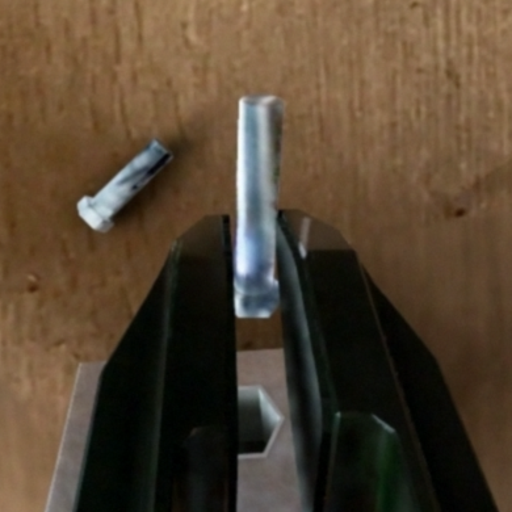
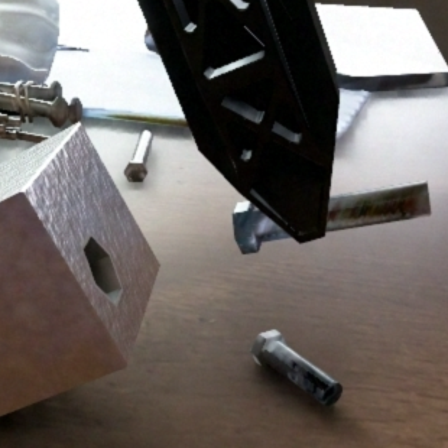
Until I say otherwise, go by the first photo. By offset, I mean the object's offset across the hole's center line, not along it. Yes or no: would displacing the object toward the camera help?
Yes
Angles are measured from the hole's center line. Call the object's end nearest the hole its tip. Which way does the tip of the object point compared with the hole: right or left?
Left
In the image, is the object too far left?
No
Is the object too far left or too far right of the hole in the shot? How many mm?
Right, 4.7 mm
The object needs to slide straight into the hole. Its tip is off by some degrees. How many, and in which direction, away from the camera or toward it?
12 degrees, toward the camera.
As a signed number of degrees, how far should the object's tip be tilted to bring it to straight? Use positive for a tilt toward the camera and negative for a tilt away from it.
-12°
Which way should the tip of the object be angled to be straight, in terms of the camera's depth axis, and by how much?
Away from the camera, 12°
